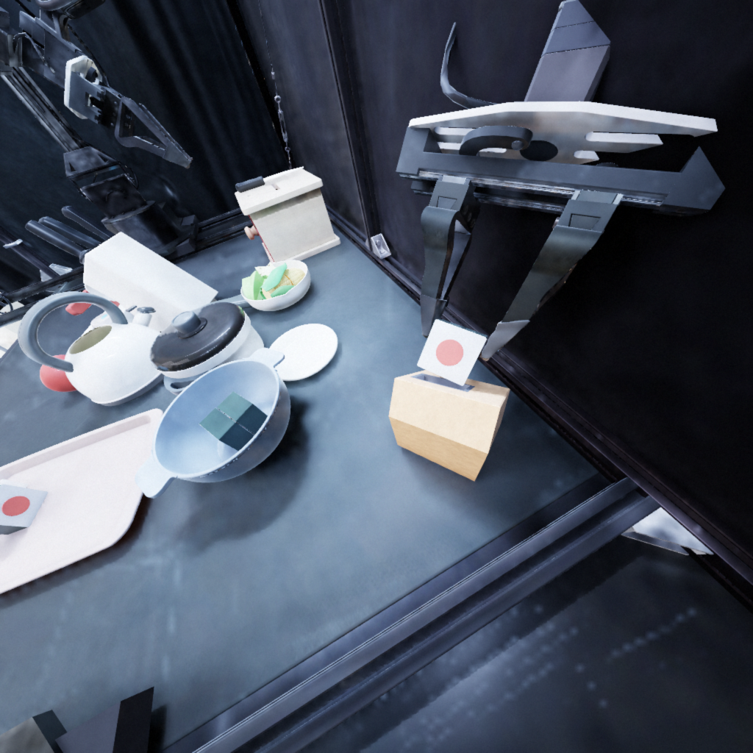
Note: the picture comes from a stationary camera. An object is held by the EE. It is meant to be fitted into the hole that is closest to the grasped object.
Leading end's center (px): (441, 373)
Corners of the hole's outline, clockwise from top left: (414, 377), (425, 374), (470, 385), (463, 390)
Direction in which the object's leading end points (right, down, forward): [-0.30, 0.88, 0.36]
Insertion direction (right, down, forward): [-0.14, 0.96, 0.23]
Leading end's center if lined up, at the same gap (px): (443, 373)
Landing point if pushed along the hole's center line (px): (440, 381)
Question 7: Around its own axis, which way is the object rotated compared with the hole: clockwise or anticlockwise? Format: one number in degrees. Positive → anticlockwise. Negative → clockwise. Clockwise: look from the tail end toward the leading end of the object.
8
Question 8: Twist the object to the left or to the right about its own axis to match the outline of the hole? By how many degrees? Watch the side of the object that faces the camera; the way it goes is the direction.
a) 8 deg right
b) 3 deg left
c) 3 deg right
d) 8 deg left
d
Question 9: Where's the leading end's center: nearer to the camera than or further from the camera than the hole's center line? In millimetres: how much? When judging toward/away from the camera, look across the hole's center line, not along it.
Unclear from this view: probably between 6.0 mm nearer and 10.0 mm further. A closer look or another angle would help.
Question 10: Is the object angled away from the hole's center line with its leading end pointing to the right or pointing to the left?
Left
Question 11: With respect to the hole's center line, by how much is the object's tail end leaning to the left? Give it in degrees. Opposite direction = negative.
-12
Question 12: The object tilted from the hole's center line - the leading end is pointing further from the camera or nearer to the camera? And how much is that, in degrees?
Further, 5 deg
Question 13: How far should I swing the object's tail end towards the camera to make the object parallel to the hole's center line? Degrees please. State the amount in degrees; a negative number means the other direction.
-5
